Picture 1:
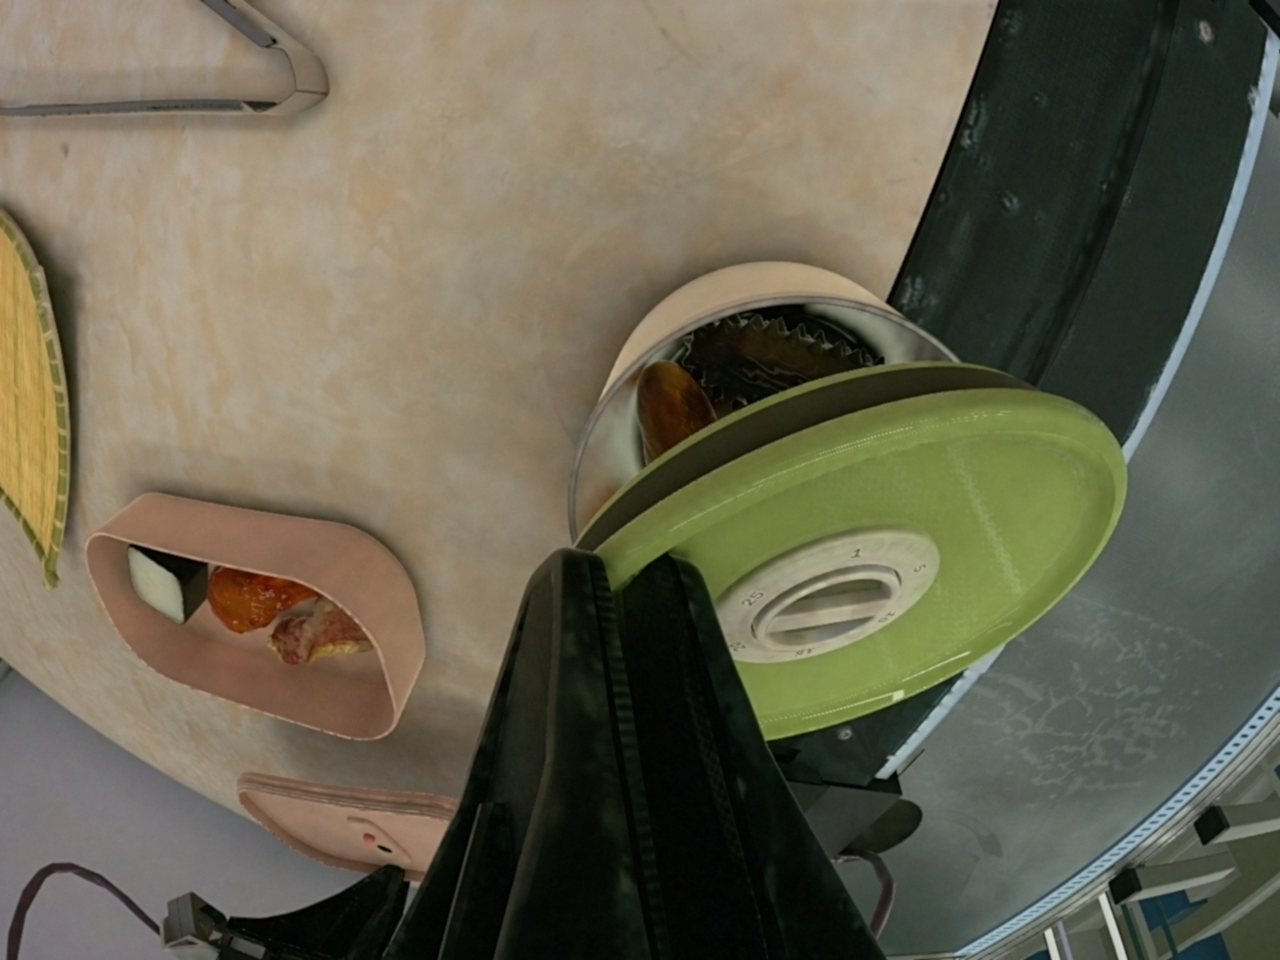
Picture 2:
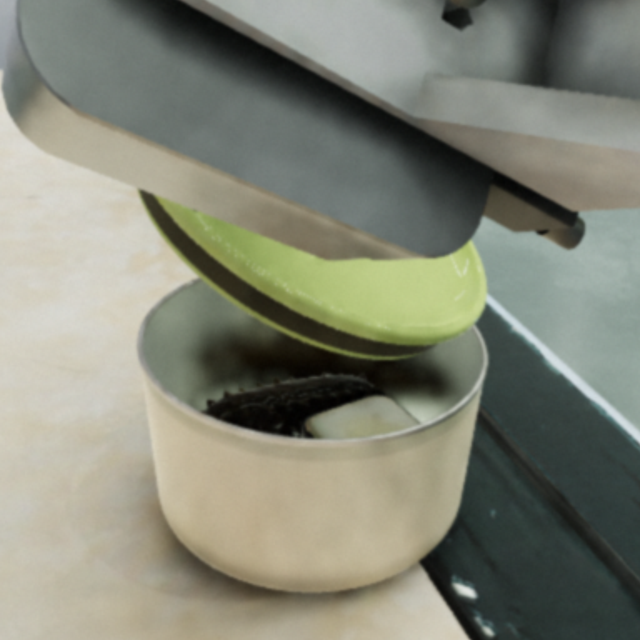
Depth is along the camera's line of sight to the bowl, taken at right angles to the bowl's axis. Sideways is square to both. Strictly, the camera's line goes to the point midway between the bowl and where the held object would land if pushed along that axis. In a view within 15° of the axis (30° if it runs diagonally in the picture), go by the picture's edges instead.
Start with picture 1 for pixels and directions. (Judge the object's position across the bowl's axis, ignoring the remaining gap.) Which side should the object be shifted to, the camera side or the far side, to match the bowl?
The far side, 8.2 mm.
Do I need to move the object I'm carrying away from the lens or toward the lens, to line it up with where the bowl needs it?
I need to move it away from the lens.
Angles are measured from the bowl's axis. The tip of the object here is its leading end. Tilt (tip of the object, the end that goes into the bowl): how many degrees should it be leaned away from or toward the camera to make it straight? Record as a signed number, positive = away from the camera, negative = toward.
24°
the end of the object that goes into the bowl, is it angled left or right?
left
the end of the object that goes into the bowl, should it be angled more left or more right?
right
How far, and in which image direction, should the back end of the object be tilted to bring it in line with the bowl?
4° to the left
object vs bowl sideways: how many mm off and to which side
4.6 mm, right
